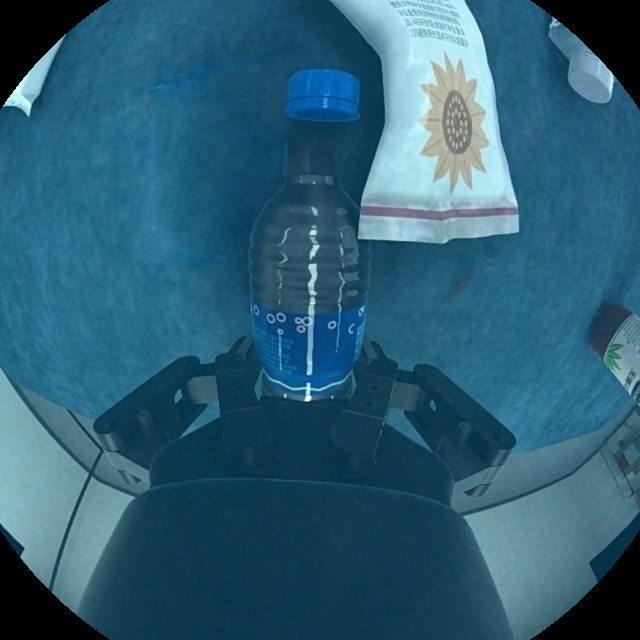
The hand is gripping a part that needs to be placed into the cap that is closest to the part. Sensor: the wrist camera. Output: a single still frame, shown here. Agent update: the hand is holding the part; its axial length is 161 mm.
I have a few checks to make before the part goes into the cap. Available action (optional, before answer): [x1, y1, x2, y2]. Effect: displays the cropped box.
[170, 60, 490, 380]
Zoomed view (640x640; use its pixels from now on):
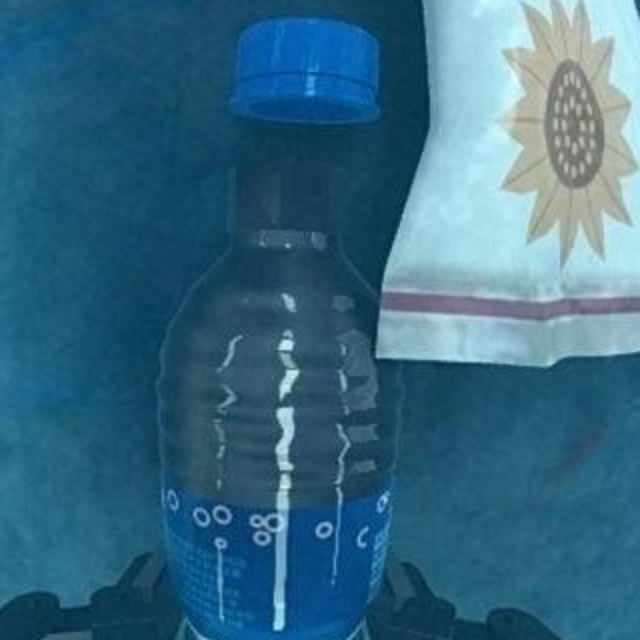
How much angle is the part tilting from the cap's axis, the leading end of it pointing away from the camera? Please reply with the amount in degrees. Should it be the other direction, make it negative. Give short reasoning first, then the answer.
Leading end at (288, 170)
50 mm back along its center line: (280, 390)
If it were straight, that would be at (278, 384)
The difference has a component of 8.1 px closer to the camera
At about 1.36 px/mm, that's 8.1 / 1.36 = 6.0 mm
Its tail end leans asin(6.0 / 50) = 7° that way, so its leading end points farther from the camera
=> 7
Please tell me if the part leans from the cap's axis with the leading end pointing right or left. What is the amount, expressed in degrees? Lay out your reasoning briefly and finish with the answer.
Leading end at (288, 170)
50 mm back along its center line: (280, 390)
If it were straight, that would be at (278, 384)
The difference has a component of 2.2 px right
At about 4.31 px/mm, that's 2.2 / 4.31 = 0.5 mm
Its tail end leans asin(0.5 / 50) = 1° that way, so its leading end points left
=> Left, 1°
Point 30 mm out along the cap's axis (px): (297, 236)
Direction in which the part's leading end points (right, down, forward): [0.04, -0.90, -0.44]
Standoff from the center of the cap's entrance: 15.0 mm
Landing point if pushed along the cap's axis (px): (292, 106)
